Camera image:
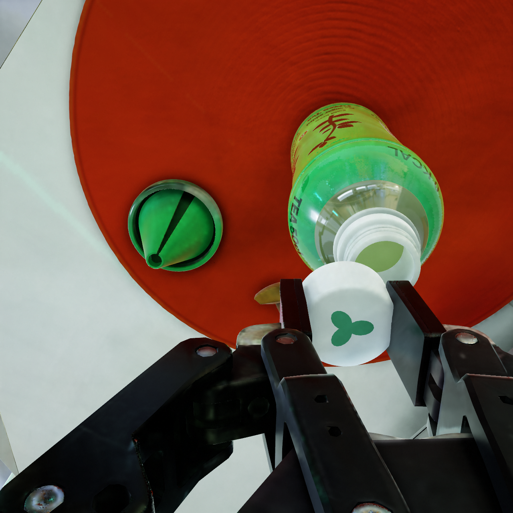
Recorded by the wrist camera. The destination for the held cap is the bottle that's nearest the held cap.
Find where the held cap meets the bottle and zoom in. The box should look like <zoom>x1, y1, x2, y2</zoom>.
<zoom>230, 130, 470, 370</zoom>
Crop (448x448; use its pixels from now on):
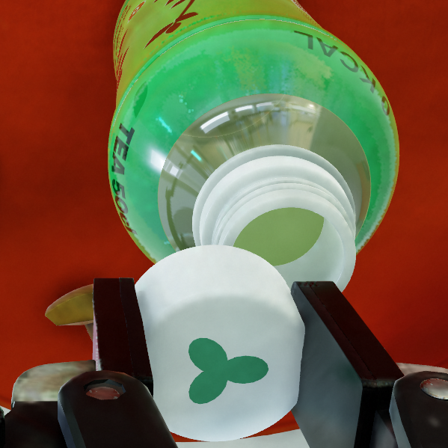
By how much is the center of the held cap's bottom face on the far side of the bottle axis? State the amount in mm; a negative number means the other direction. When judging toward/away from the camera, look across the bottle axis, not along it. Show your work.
Leading end at (207, 319), bottle at (287, 260)
Gap along the axis ≈ 13.4 mm
Pushed straight on, it lands at (201, 286)
Its miss has a component of 4.1 px farther from the camera
Scale that way ≈ 4.8 px/mm
Offset = 4.1 / 4.8 = 0.9 mm
Final answer: 0.9
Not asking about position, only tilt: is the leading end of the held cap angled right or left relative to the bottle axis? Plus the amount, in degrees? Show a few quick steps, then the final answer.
Leading end at (207, 319)
10 mm back along its center line: (216, 349)
If it were straight, that would be at (212, 346)
The difference has a component of 3.0 px right
At about 5.98 px/mm, that's 3.0 / 5.98 = 0.5 mm
Its rear end leans asin(0.5 / 10) = 3° that way, so its leading end points left
Final answer: 3° left
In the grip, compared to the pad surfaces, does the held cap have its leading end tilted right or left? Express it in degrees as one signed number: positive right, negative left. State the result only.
0
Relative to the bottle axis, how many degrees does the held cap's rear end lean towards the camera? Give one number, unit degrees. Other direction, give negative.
-4
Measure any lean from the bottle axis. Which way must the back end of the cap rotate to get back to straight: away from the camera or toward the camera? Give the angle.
Toward the camera, 4°
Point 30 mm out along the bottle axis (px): (316, 337)
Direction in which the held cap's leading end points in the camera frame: [0.00, -0.44, 0.90]
